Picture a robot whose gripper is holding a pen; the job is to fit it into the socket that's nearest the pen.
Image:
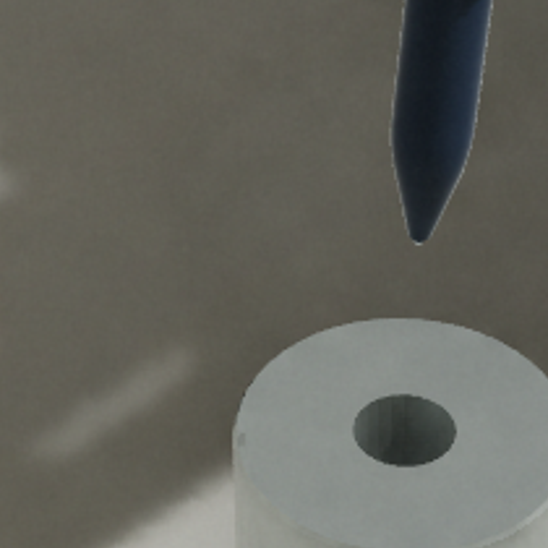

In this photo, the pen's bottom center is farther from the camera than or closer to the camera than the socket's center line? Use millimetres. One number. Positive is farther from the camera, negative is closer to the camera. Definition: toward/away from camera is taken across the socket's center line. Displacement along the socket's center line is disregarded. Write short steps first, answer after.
Bottom at (417, 245), socket at (404, 430)
Gap along the axis ≈ 28.7 mm
Pushed straight in, it lands at (408, 450)
Its miss has a component of 19.9 px closer to the camera
Scale that way ≈ 6.43 px/mm
Offset = 19.9 / 6.43 = 3.1 mm
=> -3.1
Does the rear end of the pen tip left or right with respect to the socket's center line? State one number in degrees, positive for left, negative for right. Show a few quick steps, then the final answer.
Bottom at (417, 245)
20 mm back along its center line: (439, 76)
If it were straight, that would be at (425, 82)
The difference has a component of 13.6 px right
At about 10.54 px/mm, that's 13.6 / 10.54 = 1.3 mm
Its rear end leans asin(1.3 / 20) = 4° that way, so its bottom points left
=> -4
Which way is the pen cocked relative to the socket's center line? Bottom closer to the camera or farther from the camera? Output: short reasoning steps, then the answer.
Bottom at (417, 245)
20 mm back along its center line: (439, 76)
If it were straight, that would be at (425, 82)
The difference has a component of 7.2 px farther from the camera
At about 6.38 px/mm, that's 7.2 / 6.38 = 1.1 mm
Its rear end leans asin(1.1 / 20) = 3° that way, so its bottom points closer to the camera
=> closer
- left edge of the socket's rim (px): (352, 427)
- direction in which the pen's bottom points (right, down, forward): [-0.10, 0.72, 0.69]
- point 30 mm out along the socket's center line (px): (413, 215)
